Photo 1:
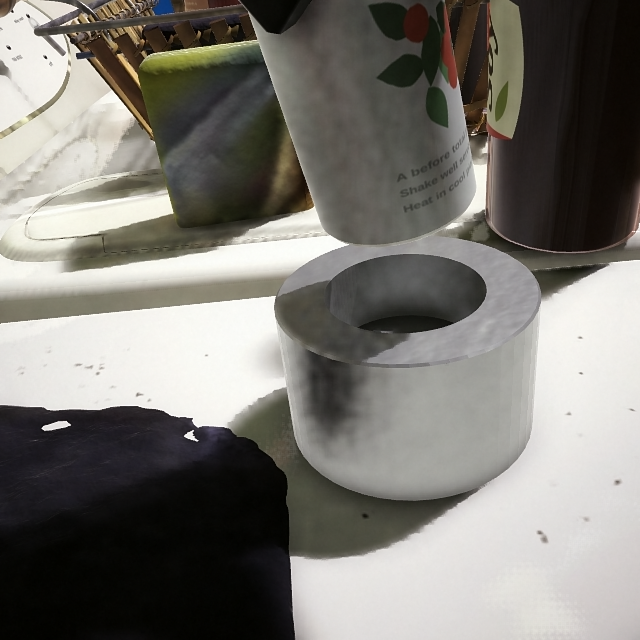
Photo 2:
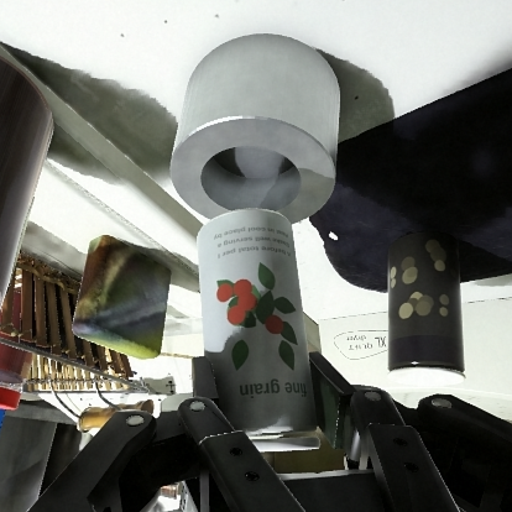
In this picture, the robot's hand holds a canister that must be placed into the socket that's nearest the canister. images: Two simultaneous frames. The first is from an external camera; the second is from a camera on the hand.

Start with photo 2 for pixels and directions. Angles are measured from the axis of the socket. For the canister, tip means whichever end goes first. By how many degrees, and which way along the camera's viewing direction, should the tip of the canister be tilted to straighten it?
4° away from the camera
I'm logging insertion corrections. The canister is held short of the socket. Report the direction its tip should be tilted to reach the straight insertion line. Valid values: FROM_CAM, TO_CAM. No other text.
FROM_CAM
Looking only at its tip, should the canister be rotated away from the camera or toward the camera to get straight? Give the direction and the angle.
Away from the camera, 4°
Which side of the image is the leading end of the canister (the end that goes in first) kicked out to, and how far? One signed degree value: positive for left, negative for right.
11°
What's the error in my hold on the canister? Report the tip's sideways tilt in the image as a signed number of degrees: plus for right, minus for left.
-11°
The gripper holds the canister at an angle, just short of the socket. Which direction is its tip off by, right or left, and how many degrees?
Left, 11 degrees
